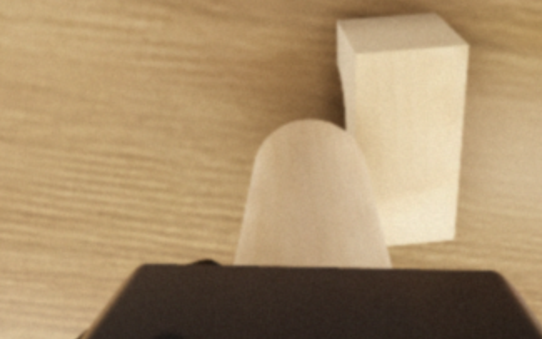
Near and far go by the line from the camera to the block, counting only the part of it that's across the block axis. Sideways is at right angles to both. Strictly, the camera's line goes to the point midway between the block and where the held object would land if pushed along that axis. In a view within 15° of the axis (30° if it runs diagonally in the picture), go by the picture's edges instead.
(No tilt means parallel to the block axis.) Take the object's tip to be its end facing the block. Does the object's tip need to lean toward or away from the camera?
It needs to lean toward the camera.

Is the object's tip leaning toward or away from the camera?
It's leaning away from the camera.

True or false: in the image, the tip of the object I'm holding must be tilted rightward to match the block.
False

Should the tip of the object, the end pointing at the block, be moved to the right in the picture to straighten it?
No

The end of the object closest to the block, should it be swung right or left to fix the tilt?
It should be swung left.

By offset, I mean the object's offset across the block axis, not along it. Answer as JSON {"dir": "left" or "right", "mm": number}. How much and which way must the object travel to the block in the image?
{"dir": "right", "mm": 26.7}

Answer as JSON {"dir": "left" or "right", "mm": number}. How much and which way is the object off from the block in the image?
{"dir": "left", "mm": 26.7}

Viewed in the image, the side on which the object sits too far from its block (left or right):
Left
